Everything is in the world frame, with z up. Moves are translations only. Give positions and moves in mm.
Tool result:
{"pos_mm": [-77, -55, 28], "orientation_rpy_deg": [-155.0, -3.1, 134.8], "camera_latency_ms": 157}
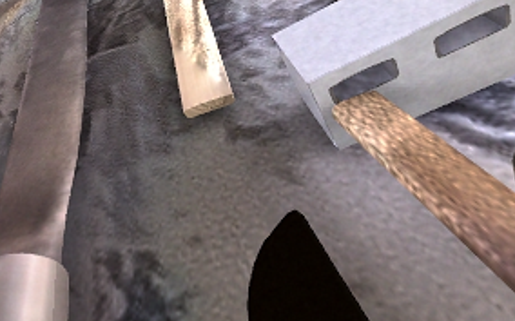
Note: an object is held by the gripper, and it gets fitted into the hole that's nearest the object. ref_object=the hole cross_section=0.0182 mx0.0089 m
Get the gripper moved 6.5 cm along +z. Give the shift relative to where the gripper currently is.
[0, 0, 65]
